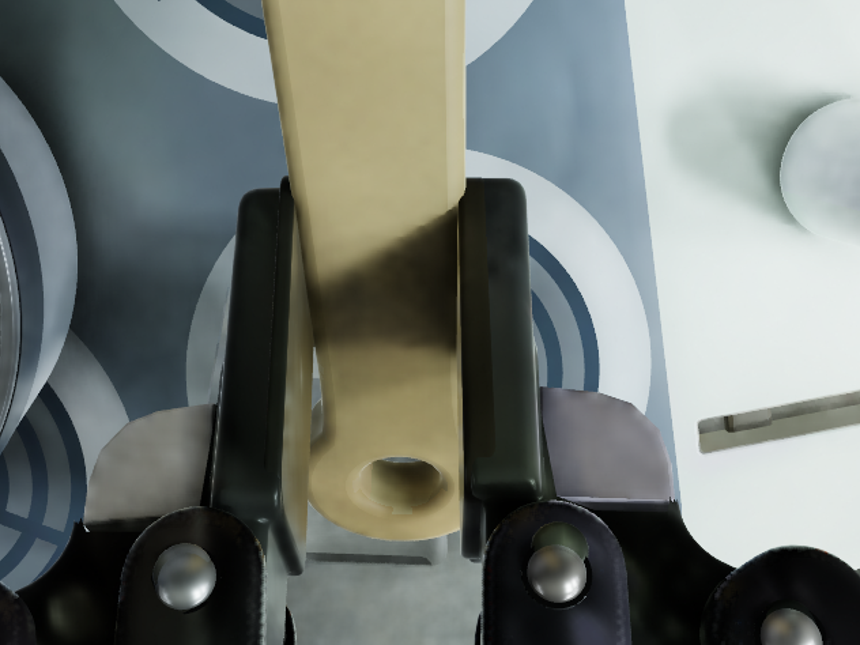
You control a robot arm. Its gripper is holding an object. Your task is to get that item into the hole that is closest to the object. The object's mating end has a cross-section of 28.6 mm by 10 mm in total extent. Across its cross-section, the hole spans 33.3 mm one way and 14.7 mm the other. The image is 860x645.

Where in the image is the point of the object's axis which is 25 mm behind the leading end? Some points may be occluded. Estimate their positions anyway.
[397, 410]

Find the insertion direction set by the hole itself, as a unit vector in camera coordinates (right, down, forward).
[-0.10, 0.72, 0.68]

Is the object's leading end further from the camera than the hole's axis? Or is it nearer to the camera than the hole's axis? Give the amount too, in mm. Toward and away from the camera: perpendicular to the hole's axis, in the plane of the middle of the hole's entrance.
Nearer, 4.7 mm

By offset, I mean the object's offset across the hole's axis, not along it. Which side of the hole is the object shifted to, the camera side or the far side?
The camera side, 4.7 mm.

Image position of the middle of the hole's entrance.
[344, 523]

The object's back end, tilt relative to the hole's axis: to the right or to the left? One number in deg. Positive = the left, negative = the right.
7

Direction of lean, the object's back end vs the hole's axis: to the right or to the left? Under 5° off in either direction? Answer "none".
Left

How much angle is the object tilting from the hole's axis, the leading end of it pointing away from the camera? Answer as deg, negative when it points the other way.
1

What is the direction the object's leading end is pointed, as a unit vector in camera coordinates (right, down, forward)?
[0.03, 0.72, 0.69]

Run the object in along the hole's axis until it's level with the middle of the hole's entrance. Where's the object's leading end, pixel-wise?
[400, 553]

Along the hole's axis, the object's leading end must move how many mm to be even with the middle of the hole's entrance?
9.4 mm

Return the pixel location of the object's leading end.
[405, 518]

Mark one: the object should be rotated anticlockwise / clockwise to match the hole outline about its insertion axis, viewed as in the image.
anticlockwise

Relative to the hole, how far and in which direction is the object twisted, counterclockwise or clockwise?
It's twisted 2° clockwise.

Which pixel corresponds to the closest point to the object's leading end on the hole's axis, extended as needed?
[346, 487]
